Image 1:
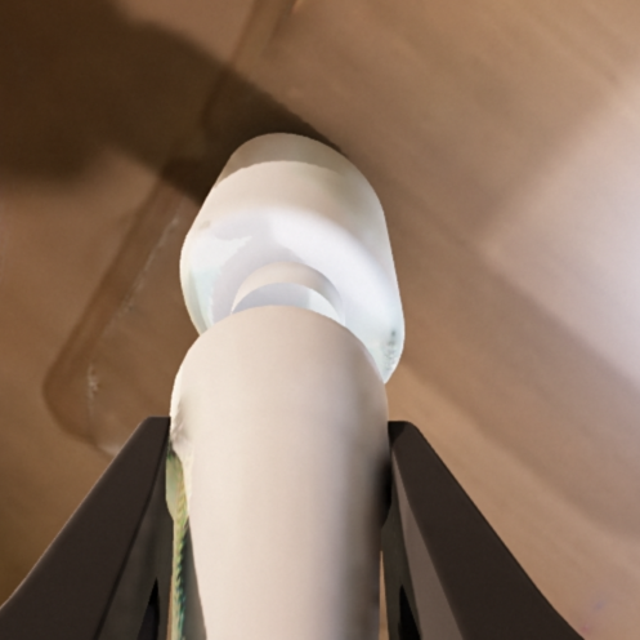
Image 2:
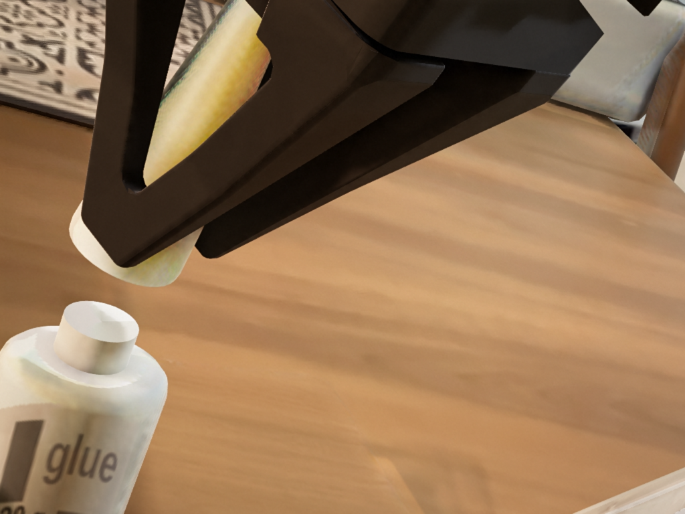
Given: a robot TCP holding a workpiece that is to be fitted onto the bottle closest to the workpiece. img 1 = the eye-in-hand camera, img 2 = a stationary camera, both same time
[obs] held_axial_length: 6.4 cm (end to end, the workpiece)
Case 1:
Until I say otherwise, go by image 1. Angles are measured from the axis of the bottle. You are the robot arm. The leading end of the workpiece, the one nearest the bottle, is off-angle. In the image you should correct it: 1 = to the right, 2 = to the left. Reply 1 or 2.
1

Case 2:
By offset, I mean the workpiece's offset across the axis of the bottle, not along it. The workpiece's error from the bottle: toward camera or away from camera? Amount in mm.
Toward camera, 0.7 mm.

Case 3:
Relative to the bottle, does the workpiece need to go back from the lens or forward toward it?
Back from the lens, 0.7 mm.

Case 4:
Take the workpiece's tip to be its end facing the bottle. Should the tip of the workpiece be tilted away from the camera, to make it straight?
Yes

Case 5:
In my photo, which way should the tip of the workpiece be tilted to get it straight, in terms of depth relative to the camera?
Away from the camera

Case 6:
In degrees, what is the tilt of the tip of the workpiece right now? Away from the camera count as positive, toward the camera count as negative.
-9°
